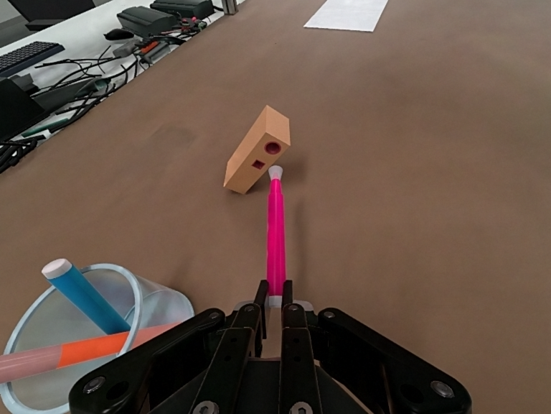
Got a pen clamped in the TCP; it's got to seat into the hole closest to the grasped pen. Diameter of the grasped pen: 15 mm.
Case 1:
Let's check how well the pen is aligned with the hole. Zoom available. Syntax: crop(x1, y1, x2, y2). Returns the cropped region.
crop(220, 130, 320, 230)
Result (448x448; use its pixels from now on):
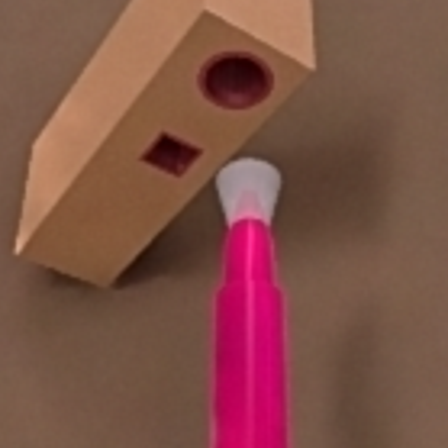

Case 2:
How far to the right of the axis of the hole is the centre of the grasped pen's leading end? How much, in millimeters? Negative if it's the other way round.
+3.2

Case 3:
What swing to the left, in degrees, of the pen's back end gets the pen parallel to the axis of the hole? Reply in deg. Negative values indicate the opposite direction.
0

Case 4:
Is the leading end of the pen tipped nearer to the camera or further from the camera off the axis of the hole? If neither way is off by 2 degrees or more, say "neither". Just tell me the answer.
neither

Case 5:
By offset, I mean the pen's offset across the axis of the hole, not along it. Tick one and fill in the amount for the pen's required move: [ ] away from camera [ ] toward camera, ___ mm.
Away from camera, 1.6 mm

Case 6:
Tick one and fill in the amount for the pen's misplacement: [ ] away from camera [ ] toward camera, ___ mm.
Toward camera, 1.6 mm
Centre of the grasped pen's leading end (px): [248, 175]
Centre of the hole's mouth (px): [235, 81]
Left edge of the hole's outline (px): [204, 81]
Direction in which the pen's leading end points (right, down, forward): [0.00, -0.85, 0.52]
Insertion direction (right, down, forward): [0.00, -0.85, 0.53]
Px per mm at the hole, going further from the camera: 3.1
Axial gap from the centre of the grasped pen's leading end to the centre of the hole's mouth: 33.5 mm
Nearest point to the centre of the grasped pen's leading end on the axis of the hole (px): [234, 180]
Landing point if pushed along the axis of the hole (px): [248, 76]
